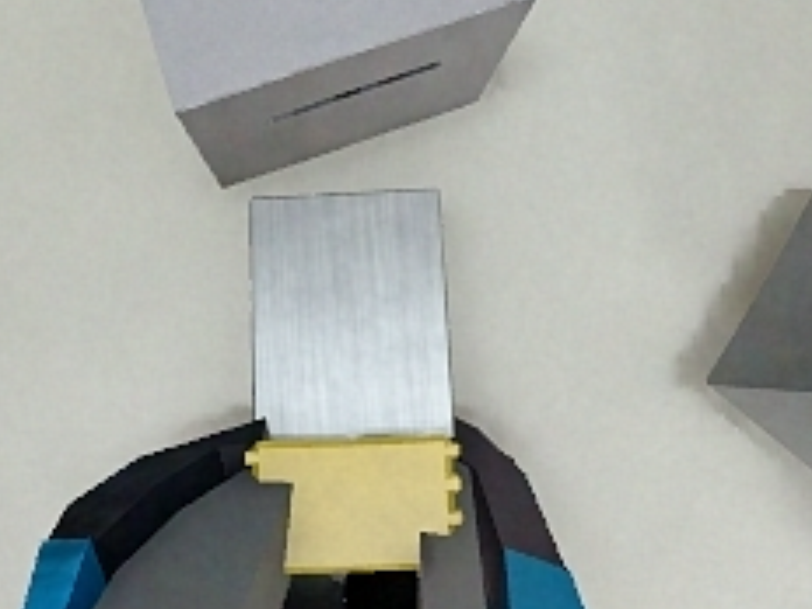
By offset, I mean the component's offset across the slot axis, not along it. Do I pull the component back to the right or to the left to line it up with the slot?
right
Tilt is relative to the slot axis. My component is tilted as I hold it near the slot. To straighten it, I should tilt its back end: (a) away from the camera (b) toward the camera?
a
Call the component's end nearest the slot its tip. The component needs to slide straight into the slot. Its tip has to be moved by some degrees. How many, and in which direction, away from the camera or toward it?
8 degrees, toward the camera.
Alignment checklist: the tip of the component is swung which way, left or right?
right
